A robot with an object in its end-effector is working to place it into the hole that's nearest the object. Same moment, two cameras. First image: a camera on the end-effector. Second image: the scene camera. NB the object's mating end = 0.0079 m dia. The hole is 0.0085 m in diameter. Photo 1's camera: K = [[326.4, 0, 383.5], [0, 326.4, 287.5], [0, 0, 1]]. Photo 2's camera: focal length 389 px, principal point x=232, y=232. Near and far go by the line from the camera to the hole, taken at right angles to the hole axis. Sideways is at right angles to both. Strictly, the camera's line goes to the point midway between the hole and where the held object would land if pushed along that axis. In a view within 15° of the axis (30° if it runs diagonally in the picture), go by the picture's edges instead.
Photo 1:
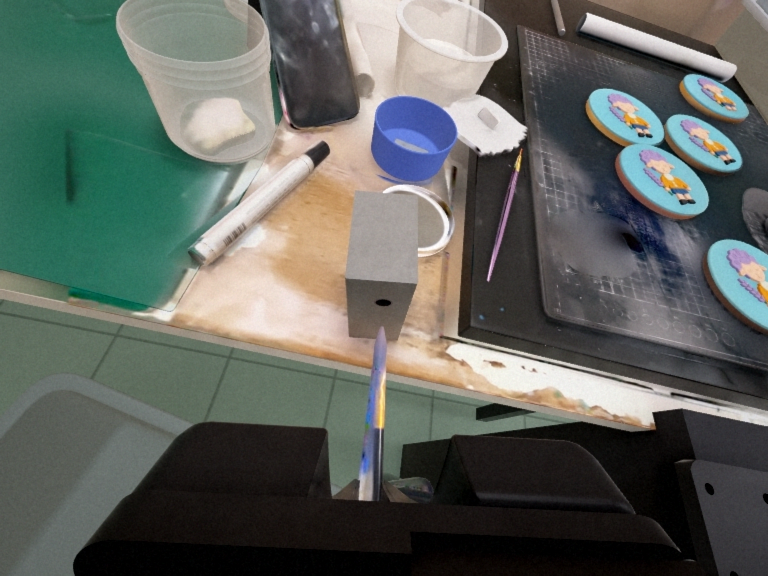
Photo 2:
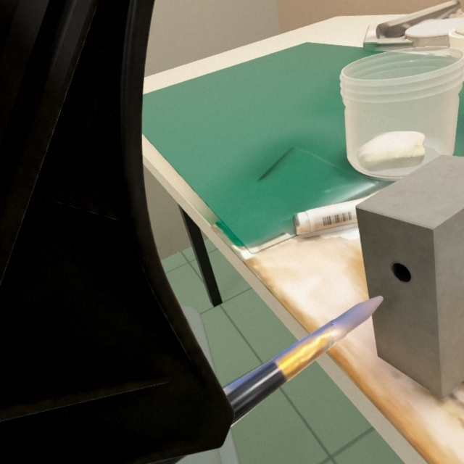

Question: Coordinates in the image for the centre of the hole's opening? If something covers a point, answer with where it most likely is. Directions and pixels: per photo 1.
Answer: x=383, y=302

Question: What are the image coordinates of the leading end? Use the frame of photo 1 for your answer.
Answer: x=381, y=327

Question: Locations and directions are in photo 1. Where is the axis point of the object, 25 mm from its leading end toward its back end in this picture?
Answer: x=378, y=374

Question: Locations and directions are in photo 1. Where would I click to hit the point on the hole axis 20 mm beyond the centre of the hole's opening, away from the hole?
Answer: x=381, y=338

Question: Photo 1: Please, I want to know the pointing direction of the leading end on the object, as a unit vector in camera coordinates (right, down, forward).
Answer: [0.06, -0.88, 0.46]

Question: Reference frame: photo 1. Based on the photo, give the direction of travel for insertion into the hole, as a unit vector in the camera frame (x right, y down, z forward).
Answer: [0.04, -0.88, 0.47]

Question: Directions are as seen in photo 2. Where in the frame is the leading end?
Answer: x=381, y=297

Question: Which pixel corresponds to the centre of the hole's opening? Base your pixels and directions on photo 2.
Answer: x=401, y=272

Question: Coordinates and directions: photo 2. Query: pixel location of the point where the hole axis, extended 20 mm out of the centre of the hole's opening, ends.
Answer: x=365, y=298

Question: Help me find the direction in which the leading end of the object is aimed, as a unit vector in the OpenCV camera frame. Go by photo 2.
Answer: [0.83, -0.44, 0.33]

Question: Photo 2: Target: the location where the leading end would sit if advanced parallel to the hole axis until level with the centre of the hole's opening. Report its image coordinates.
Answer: x=402, y=282

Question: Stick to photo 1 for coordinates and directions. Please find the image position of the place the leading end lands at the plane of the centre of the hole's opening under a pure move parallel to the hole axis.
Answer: x=382, y=306

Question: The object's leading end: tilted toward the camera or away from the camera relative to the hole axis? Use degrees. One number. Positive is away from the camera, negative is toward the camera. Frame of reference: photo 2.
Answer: -1

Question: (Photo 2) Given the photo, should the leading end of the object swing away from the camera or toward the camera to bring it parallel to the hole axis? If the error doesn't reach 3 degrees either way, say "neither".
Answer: neither

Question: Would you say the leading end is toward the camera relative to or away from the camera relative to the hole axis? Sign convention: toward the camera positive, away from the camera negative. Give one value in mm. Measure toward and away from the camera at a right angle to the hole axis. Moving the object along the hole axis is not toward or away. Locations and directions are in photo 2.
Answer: -3.4

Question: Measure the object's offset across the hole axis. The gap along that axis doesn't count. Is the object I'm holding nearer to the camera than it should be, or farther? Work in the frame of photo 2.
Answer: It's farther than it should be.

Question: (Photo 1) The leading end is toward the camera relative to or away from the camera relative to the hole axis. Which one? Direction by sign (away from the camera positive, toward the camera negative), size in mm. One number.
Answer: 4.6
